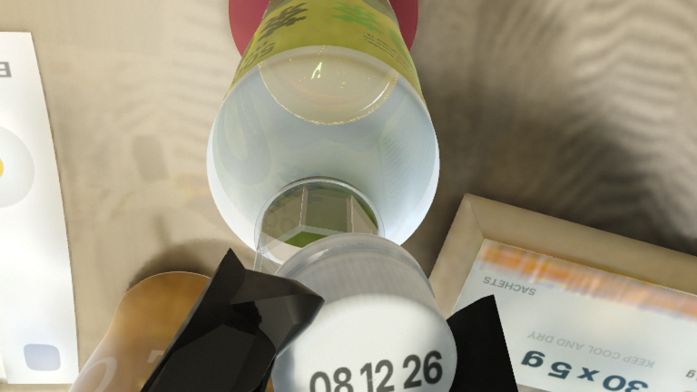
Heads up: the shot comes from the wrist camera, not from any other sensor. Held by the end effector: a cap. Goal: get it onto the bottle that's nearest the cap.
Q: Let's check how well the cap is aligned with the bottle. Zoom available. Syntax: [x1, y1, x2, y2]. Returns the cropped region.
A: [200, 72, 520, 392]
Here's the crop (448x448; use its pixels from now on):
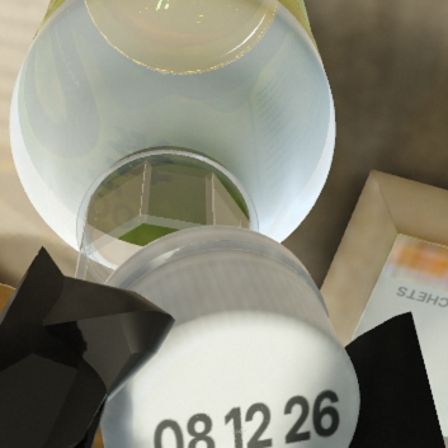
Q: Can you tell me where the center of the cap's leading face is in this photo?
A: (203, 330)
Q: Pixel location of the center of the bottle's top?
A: (161, 295)
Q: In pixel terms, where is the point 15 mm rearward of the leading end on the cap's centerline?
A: (227, 398)
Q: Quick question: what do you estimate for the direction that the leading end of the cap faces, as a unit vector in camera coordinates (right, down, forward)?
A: [-0.19, -0.39, 0.90]
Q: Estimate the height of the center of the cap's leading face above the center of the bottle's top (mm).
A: 8.5 mm
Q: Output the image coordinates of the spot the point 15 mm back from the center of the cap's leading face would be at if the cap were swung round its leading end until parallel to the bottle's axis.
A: (204, 404)
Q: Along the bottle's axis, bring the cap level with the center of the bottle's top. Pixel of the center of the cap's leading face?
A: (203, 294)
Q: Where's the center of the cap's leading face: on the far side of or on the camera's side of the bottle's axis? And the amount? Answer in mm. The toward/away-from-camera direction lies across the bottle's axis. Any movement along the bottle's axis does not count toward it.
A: Camera's side, 0.3 mm
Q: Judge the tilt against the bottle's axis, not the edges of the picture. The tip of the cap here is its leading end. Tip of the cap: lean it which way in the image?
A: Right
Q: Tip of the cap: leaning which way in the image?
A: Left
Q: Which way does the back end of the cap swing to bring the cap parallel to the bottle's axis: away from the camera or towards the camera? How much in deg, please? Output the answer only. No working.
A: Away, 2.9 deg
